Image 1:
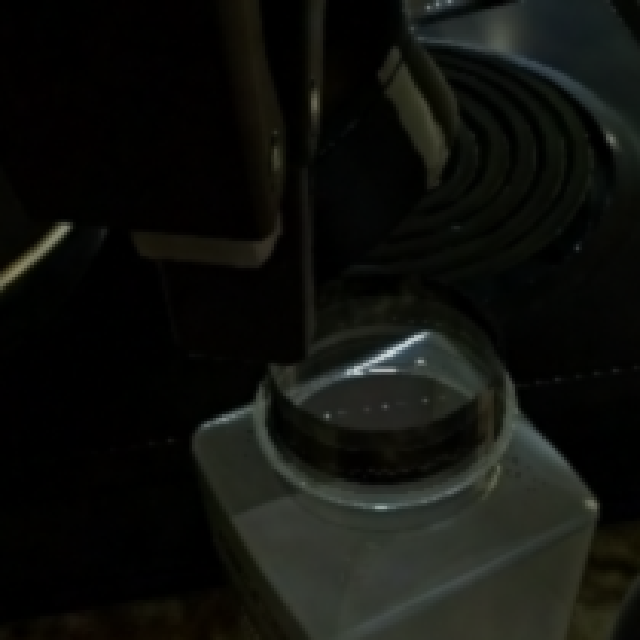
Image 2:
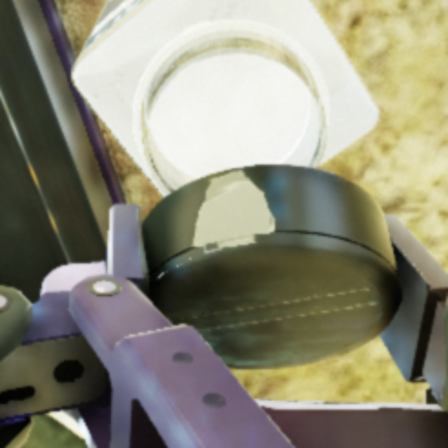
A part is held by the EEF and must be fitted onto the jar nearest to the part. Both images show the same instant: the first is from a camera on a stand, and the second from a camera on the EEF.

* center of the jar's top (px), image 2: (234,139)
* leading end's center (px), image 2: (258,240)
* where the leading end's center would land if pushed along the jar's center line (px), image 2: (245,177)
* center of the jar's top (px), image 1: (382,347)
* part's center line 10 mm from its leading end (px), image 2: (262,279)
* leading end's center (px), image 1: (312,195)
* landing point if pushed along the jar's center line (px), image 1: (326,356)
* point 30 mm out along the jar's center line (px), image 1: (379,213)
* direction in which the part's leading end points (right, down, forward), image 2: [0.02, -0.80, 0.61]
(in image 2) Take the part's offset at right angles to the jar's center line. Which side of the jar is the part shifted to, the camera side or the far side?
The far side, 11 mm.
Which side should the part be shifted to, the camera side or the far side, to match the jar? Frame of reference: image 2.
The camera side, 11 mm.
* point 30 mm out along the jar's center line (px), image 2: (243,186)
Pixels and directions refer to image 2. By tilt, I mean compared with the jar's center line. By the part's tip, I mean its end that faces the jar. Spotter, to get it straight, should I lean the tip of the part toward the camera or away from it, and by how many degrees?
Away from the camera, 27°
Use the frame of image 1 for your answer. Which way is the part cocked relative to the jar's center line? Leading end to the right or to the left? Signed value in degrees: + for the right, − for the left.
27
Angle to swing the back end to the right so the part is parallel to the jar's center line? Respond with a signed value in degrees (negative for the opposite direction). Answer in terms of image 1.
27
